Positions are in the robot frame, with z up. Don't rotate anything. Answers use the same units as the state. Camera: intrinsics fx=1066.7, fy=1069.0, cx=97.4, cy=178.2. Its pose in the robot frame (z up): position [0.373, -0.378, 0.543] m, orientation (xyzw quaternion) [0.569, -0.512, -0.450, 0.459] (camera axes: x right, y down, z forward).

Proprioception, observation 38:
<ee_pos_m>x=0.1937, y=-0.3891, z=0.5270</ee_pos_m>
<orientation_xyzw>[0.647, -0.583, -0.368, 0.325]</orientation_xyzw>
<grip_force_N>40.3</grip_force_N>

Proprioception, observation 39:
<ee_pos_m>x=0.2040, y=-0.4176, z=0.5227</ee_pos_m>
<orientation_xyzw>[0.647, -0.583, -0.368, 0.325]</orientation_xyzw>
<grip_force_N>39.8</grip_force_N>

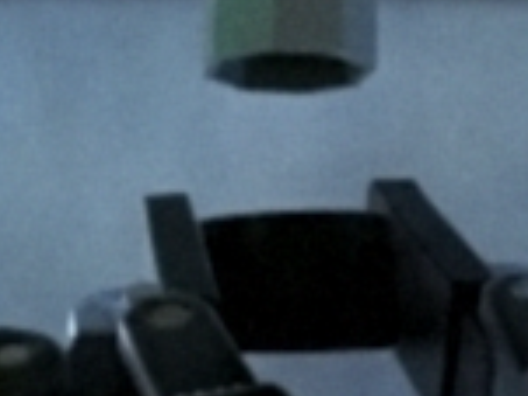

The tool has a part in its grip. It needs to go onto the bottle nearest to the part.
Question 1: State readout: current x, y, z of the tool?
x=0.2040, y=-0.4176, z=0.5227
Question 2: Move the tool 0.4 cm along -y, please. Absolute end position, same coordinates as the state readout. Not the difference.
x=0.2040, y=-0.4216, z=0.5227
